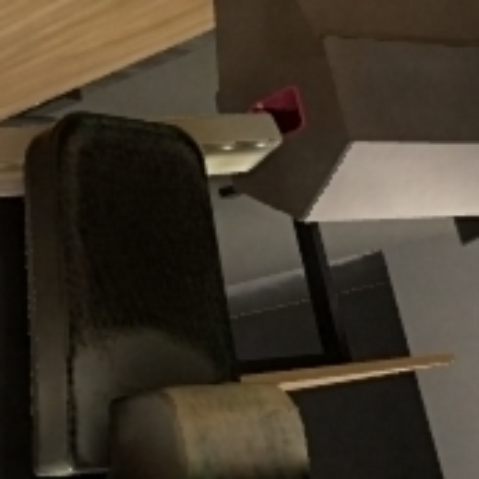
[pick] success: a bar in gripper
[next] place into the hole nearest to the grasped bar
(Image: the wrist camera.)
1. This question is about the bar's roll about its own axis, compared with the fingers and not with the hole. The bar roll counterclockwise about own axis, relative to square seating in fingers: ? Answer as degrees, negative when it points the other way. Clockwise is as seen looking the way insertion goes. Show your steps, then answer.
Across its leading end, its midline runs from (251, 125) to (266, 157)
Square in the fingers, that would run from (253, 124) to (264, 158)
So it's rolled about 12° counterclockwise
Answer: 12

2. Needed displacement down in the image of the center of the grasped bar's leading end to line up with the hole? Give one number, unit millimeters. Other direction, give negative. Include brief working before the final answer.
Leading end at (259, 141), hole at (276, 116)
Gap along the axis ≈ 3.3 mm
Pushed straight in, it lands at (276, 141)
Its miss has a component of 24.8 px down in the image
Scale that way ≈ 7.17 px/mm
Offset = 24.8 / 7.17 = 3.5 mm
Answer: -3.5

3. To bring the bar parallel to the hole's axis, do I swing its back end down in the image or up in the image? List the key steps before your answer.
Leading end at (259, 141)
30 mm back along its center line: (85, 156)
If it were straight, that would be at (76, 139)
The difference has a component of 15.9 px down in the image
At about 8.18 px/mm, that's 15.9 / 8.18 = 1.9 mm
Its back end leans asin(1.9 / 30) = 4° that way, so its leading end points up in the image
Answer: up

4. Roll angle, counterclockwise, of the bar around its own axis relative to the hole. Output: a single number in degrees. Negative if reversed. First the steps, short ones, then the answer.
Across its leading end, its midline runs from (251, 125) to (266, 157)
Matched to the hole, that would run from (254, 124) to (264, 158)
So it's rolled about 13° counterclockwise
Answer: 13

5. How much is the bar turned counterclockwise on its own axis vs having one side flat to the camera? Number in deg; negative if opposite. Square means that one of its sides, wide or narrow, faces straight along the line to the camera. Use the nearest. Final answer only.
26

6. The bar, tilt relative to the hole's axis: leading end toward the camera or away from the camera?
away

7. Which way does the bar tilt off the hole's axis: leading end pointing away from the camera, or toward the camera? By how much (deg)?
4° away
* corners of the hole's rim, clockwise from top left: (251, 108), (293, 87), (303, 125), (259, 145)
